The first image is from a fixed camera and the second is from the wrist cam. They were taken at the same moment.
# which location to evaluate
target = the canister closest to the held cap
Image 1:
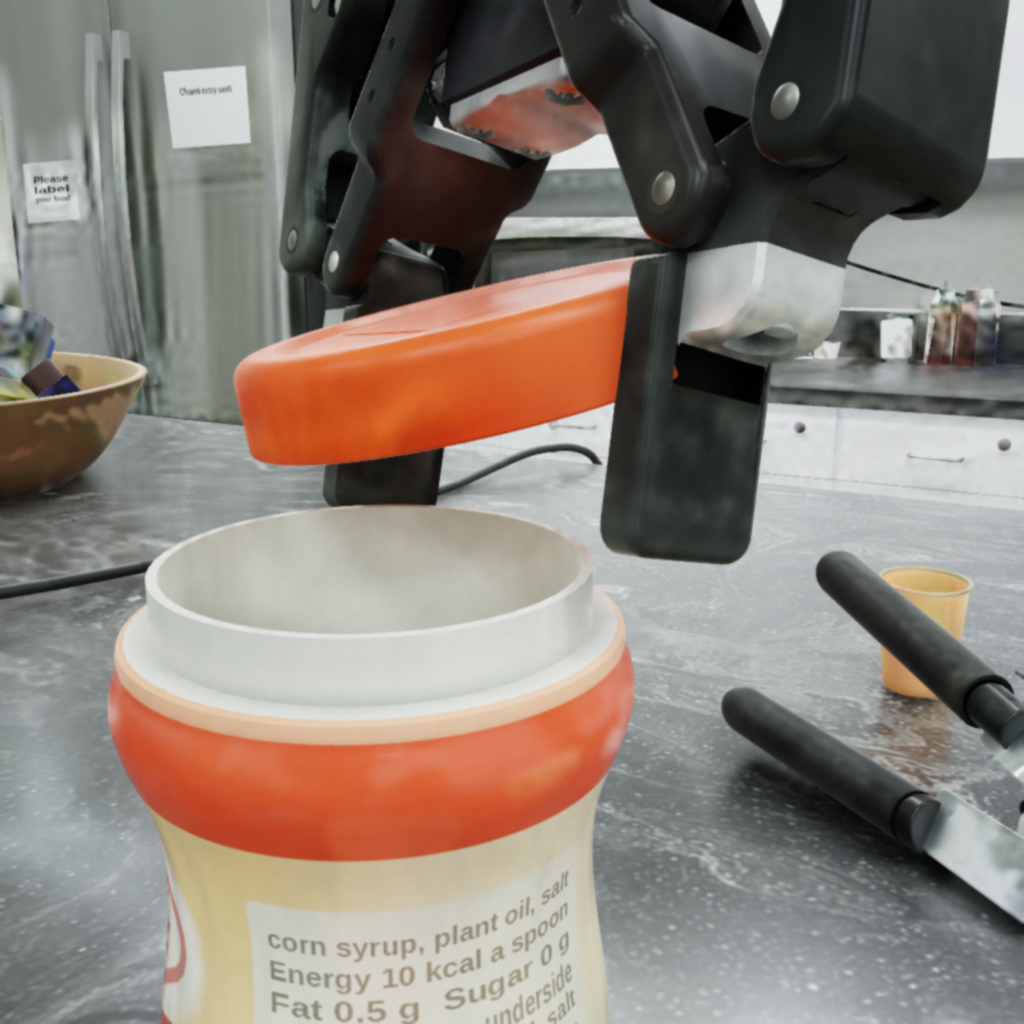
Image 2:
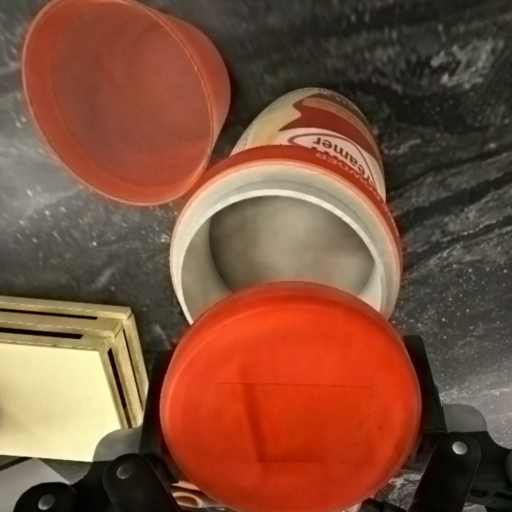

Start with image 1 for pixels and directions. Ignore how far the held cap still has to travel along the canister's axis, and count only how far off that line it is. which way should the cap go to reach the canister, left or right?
left

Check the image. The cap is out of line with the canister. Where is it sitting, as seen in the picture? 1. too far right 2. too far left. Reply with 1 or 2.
1

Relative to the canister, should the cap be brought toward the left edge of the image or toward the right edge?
It should be brought toward the left edge.

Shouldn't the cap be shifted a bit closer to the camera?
Yes

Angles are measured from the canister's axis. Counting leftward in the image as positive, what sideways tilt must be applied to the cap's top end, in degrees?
-13°

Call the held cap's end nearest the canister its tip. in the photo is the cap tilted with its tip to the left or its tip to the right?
right
